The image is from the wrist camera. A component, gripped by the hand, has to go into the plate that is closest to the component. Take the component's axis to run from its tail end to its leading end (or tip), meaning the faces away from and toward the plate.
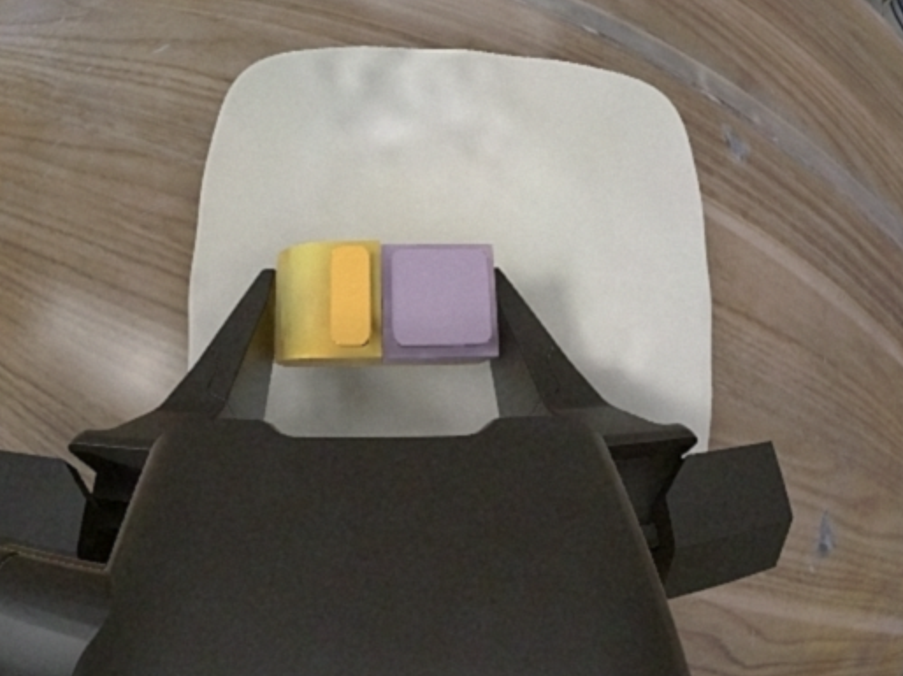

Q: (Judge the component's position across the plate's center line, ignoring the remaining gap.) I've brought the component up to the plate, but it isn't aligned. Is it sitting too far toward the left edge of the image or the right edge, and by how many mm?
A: The left edge, 35 mm

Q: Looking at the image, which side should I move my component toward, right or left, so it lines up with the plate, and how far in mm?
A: Right, 35 mm

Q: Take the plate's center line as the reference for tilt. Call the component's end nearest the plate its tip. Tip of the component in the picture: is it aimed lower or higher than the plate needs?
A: lower

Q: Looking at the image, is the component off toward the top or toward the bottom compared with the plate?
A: It's off toward the bottom of the image.

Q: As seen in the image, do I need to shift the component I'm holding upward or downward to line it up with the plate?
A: upward
